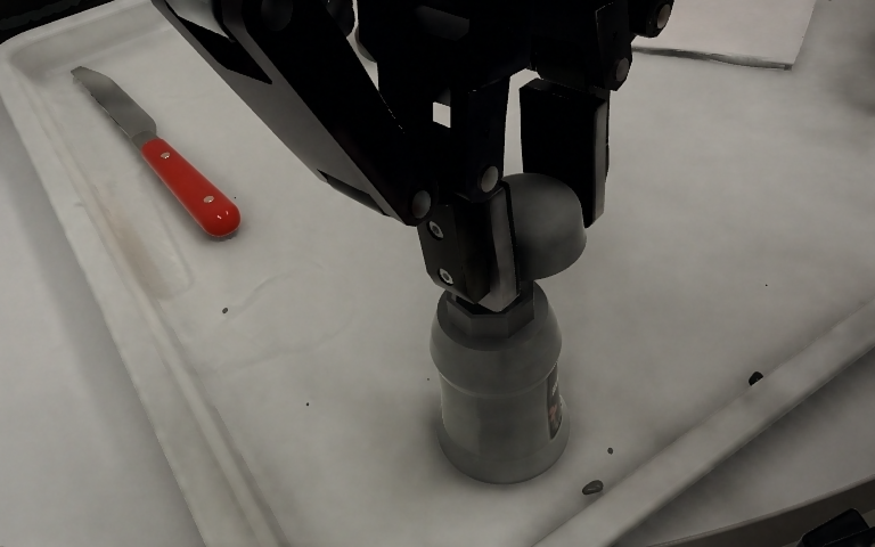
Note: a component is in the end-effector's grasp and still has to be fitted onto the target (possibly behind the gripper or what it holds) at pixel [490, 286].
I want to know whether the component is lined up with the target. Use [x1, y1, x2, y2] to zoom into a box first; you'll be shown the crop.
[390, 110, 680, 400]
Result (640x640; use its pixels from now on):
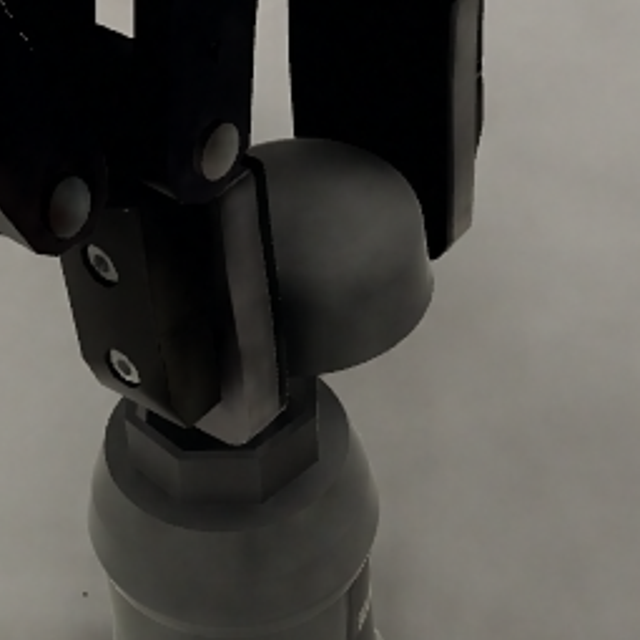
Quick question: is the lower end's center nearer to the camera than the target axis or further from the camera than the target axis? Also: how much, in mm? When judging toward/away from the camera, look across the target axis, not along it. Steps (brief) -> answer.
Lower end at (298, 283), target at (221, 388)
Gap along the axis ≈ 15.0 mm
Pushed straight on, it lands at (302, 373)
Its miss has a component of 9.6 px further from the camera
Scale that way ≈ 5.84 px/mm
Offset = 9.6 / 5.84 = 1.6 mm
Final answer: Further, 1.6 mm
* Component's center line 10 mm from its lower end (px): (293, 216)
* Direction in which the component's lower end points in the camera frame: [0.14, 0.72, 0.68]
